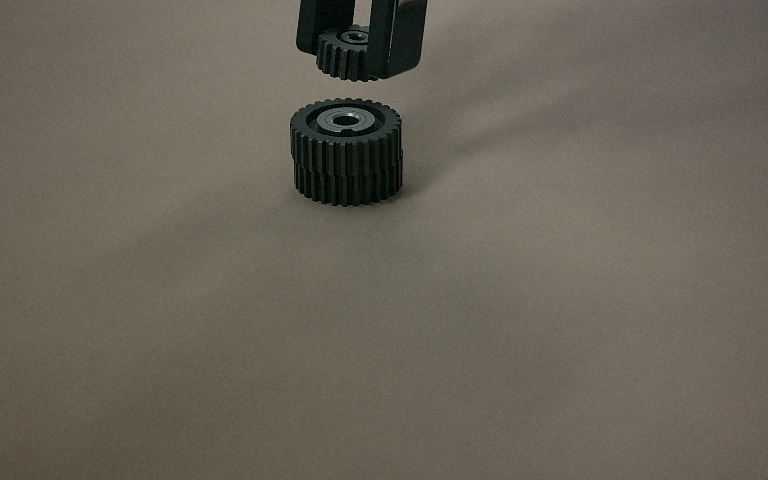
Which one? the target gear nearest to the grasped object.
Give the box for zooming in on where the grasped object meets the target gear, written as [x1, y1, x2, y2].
[270, 20, 460, 210]
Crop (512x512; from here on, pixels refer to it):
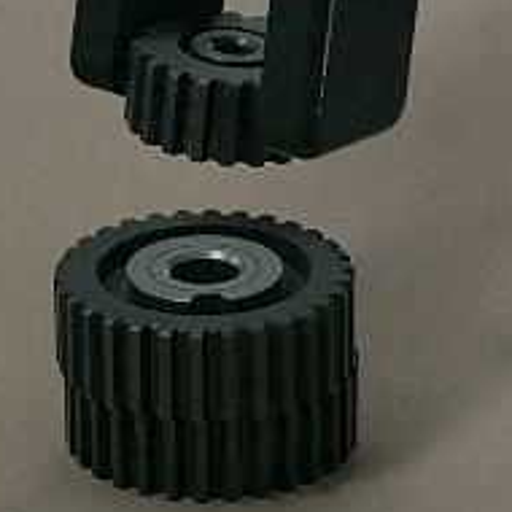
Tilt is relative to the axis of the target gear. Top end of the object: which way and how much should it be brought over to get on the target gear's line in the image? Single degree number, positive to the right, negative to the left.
-5.9°
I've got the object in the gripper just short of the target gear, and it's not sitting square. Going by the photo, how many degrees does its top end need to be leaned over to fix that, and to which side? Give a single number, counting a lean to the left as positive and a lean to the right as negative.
5.9°
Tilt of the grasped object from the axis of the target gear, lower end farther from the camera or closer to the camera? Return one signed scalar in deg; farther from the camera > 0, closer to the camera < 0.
-1.0
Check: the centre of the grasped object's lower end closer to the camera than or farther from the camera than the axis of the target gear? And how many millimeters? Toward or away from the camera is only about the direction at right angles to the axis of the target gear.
14 mm farther
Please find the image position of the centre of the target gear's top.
[204, 267]
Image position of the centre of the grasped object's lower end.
[225, 128]
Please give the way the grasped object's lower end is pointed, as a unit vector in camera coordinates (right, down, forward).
[-0.10, 0.88, 0.46]
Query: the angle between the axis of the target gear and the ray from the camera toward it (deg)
65.2
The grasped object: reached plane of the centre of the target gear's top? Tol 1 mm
No
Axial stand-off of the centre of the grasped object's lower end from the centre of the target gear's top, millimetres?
10 mm
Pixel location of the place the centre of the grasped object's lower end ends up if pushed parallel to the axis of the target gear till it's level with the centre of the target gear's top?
[226, 212]
